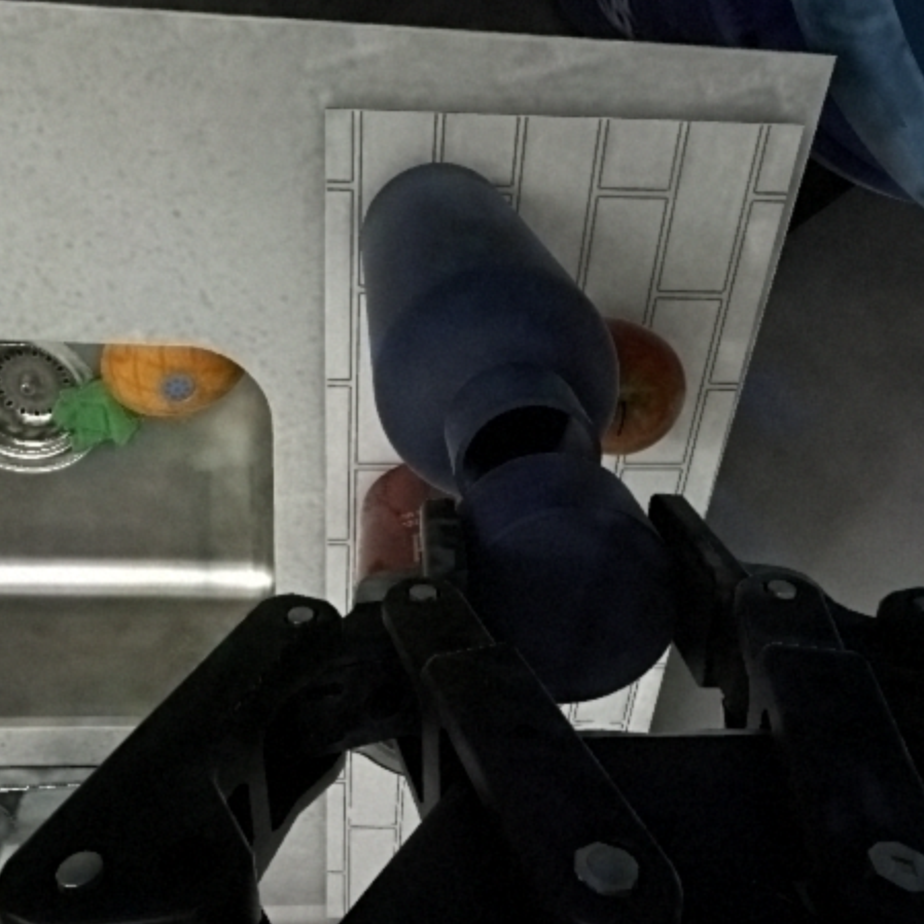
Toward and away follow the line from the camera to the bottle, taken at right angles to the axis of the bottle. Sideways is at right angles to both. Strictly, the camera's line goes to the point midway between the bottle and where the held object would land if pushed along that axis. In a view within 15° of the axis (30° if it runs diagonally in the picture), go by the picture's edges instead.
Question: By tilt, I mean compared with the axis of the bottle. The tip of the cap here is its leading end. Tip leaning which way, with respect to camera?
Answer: Away from the camera.
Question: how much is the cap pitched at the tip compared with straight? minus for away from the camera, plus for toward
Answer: -9.4°
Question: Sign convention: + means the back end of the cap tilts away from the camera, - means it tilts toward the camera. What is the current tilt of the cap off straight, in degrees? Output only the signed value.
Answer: -9.4
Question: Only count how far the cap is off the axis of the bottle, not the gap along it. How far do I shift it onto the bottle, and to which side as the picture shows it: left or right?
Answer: 3.1 mm to the right
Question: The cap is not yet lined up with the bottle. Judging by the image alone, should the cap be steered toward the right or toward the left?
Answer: Toward the right
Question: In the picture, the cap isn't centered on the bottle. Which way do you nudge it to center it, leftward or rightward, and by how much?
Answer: Rightward, 3.1 mm
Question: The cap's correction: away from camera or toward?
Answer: Toward the camera.
